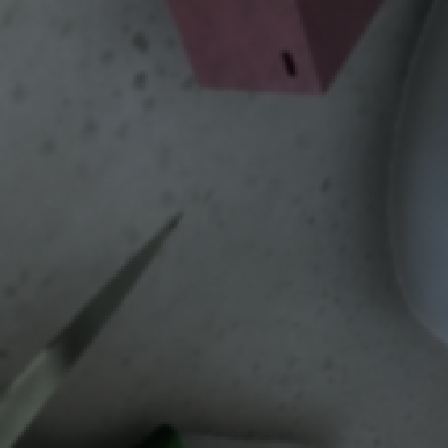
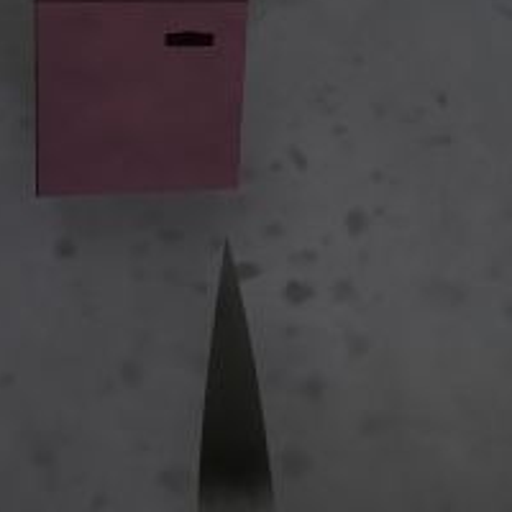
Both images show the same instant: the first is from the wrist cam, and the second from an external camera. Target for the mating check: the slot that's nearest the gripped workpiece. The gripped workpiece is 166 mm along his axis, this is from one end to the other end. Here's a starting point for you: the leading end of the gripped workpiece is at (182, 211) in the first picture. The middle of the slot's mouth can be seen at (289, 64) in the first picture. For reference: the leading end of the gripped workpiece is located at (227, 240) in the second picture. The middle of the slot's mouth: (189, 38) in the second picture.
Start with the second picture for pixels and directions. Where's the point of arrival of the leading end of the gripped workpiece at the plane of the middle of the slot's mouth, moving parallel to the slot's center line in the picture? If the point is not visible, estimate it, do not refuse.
(217, 63)
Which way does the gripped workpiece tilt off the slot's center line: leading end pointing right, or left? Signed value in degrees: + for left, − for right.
-0.8
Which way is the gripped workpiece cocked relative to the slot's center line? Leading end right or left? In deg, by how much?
0.8 degrees right
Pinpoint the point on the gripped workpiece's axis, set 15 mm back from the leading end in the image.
(230, 354)
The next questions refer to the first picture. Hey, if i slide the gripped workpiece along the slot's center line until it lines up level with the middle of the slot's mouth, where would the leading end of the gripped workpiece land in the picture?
(277, 78)
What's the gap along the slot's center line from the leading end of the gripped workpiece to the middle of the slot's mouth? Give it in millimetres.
33.3 mm
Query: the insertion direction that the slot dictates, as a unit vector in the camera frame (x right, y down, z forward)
[0.51, -0.60, 0.61]
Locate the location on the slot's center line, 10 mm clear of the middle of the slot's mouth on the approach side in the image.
(263, 100)
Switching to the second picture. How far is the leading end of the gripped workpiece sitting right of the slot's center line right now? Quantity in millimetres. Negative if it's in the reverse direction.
2.9
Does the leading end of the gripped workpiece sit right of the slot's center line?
yes
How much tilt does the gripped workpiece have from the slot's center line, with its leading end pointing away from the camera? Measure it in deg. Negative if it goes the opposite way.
-3.2
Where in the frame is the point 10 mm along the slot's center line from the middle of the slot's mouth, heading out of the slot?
(190, 84)
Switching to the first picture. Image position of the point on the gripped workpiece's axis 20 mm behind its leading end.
(103, 306)
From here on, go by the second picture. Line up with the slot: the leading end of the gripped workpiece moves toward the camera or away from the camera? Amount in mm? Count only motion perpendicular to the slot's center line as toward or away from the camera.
3.4 mm toward
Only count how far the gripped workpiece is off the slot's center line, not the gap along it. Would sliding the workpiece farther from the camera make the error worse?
Yes
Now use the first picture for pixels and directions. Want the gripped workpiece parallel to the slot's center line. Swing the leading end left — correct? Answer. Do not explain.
yes
